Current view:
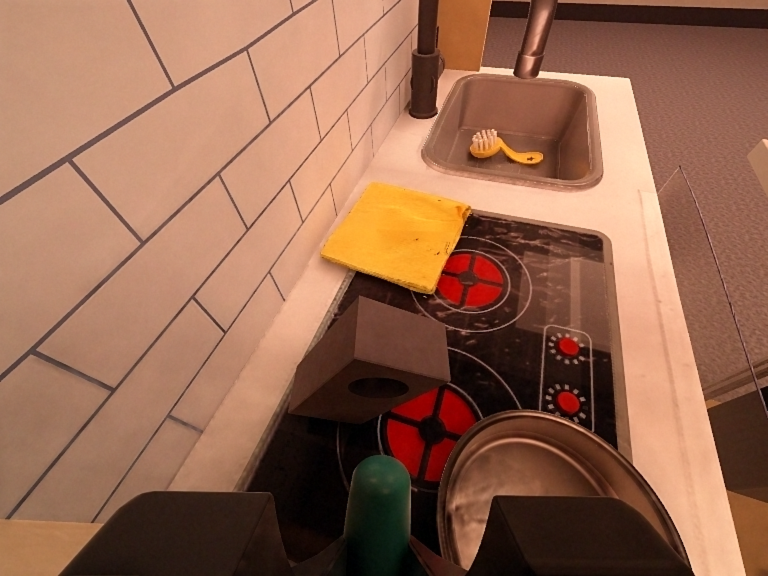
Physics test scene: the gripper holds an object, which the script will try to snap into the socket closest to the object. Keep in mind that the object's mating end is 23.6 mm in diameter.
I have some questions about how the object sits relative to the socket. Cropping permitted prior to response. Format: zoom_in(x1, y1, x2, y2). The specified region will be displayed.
zoom_in(200, 266, 510, 576)
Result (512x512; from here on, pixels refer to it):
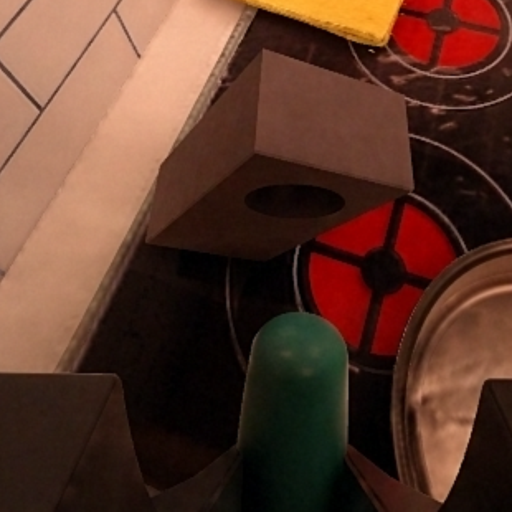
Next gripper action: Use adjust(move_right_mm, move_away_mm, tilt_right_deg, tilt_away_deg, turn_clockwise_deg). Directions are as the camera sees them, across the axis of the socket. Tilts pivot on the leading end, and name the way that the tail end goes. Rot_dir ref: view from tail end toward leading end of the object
adjust(-2.2, -5.2, 1, -33, 0)
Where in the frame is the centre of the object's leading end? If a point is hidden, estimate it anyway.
(300, 319)
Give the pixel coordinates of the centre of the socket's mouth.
(294, 202)
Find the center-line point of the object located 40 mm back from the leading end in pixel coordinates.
(293, 497)
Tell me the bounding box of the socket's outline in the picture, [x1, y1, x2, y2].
[244, 184, 345, 218]
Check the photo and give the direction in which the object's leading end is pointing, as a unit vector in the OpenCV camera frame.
[0.04, -1.00, 0.06]
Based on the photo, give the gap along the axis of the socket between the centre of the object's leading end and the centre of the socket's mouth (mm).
25.8 mm
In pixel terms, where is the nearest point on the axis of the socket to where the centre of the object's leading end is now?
(291, 315)
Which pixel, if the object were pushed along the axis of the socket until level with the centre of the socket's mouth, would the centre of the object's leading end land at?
(303, 209)
